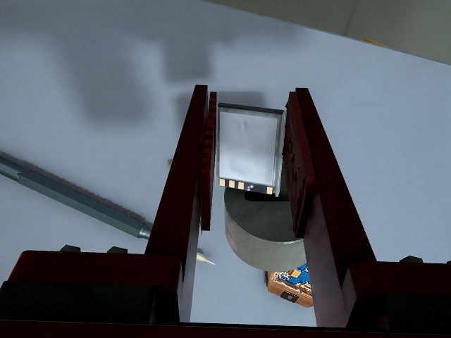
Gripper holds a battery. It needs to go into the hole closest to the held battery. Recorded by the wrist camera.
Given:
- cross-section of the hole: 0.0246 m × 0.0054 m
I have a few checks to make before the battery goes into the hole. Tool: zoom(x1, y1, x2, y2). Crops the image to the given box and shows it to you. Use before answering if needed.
zoom(140, 20, 360, 240)
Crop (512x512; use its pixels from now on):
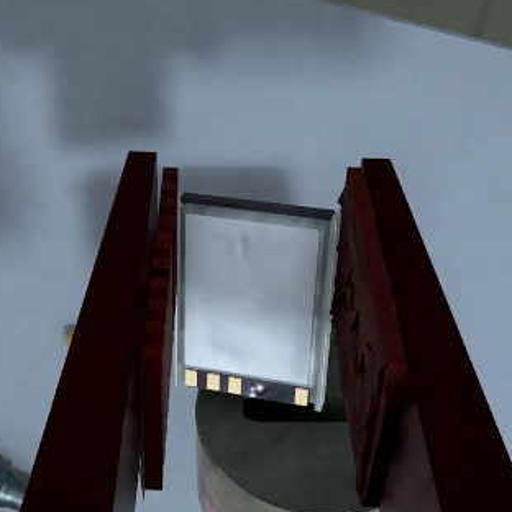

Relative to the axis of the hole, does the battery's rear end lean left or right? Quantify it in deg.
Left, 2 deg

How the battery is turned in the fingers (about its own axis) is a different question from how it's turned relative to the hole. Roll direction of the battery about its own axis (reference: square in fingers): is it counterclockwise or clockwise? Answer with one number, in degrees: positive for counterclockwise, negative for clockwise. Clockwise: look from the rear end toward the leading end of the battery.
-16

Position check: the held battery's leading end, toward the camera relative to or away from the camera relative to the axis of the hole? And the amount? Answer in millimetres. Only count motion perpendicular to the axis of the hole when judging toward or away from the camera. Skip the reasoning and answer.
Toward, 3 mm

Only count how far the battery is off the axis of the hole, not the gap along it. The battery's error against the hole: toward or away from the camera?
Toward

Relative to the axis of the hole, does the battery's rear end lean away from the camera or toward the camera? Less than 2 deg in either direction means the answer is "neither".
Away

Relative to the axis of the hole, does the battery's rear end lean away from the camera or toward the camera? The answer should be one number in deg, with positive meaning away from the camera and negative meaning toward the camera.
22

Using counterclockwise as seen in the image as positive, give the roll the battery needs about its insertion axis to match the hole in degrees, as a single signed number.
17
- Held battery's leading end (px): (247, 395)
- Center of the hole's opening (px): (320, 408)
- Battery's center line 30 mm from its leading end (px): (255, 211)
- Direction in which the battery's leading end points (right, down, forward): [-0.01, 0.88, 0.48]
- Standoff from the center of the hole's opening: 6 mm
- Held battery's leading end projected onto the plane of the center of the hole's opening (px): (246, 417)
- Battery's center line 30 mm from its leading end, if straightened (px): (253, 257)
